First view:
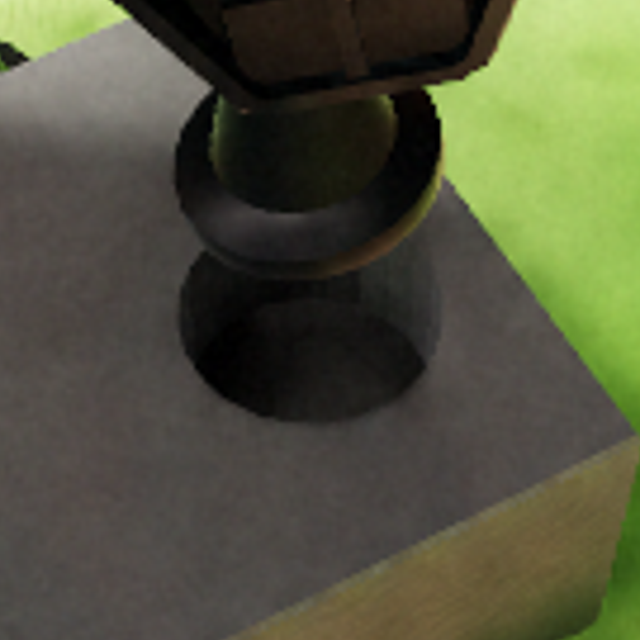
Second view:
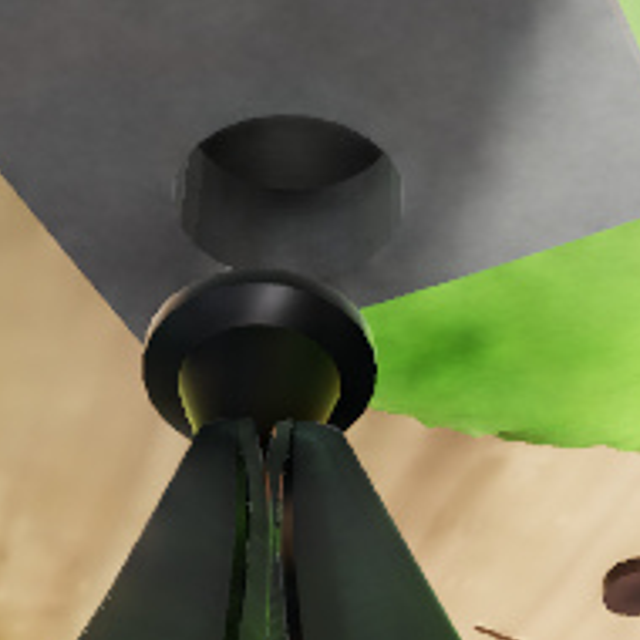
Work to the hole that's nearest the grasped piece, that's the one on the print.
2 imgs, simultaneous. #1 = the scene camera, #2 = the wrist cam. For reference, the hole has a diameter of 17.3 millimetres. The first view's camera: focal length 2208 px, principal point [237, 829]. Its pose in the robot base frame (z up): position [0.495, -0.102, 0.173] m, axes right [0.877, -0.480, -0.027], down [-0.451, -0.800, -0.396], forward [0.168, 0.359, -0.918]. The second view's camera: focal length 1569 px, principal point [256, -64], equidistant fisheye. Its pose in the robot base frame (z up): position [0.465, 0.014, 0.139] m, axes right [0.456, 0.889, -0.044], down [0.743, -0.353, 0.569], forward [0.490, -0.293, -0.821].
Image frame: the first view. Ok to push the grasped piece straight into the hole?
Not yet. Tilt the grasped piece's tail end 9° to the right, pivoting on its leading end. Shift the grasped piece 0.15 cm away from the viewer. Then slide it straight in.
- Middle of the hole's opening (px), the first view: [310, 311]
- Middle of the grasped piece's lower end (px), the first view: [313, 181]
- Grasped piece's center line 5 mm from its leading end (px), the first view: [299, 123]
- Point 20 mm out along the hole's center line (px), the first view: [311, 96]
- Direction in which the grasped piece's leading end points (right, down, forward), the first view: [0.19, 0.40, 0.90]
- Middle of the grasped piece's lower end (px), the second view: [260, 349]
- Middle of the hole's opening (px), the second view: [288, 201]
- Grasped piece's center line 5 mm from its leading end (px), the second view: [258, 398]
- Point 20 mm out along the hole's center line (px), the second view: [279, 412]
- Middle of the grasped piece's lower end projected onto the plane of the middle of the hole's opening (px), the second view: [268, 201]
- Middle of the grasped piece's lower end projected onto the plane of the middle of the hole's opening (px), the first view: [312, 330]
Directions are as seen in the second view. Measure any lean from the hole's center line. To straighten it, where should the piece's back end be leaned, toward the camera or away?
It should be leaned away from the camera.
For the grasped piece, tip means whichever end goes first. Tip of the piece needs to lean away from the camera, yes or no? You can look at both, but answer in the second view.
No
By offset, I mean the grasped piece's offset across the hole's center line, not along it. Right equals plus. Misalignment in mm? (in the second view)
-1.5 mm
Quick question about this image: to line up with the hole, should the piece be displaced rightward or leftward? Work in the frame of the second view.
It should be displaced rightward.
